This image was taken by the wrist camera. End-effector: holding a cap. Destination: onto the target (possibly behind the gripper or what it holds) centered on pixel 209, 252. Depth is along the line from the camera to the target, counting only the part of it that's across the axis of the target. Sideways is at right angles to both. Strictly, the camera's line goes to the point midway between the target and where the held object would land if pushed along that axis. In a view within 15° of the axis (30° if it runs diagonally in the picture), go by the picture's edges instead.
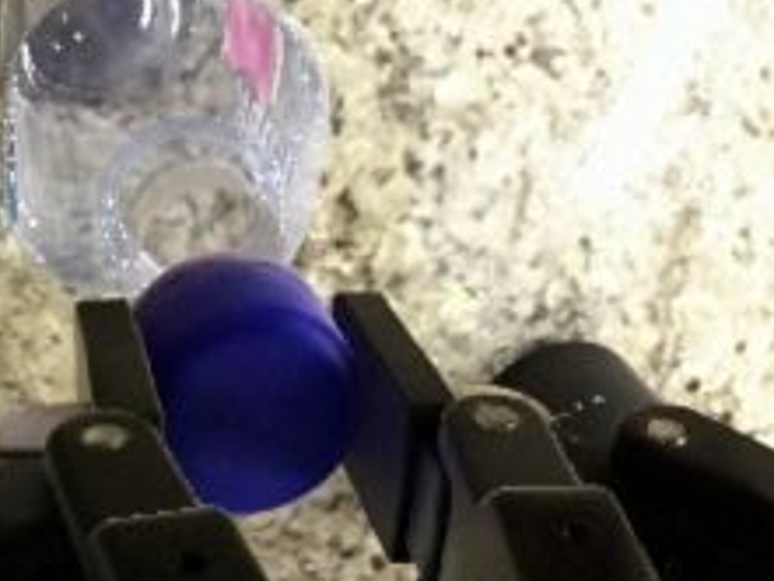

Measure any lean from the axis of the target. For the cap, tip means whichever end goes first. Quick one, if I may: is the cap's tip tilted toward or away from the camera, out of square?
Away
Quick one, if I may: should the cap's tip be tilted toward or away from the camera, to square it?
Toward
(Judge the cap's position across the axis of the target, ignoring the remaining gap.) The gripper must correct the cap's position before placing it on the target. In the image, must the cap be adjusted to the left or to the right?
To the right
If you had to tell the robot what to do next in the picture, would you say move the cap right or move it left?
I'd say move it right.
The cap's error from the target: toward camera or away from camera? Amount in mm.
Away from camera, 4.3 mm.
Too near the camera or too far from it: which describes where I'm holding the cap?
Too far from it.
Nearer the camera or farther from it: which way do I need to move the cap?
Nearer the camera.
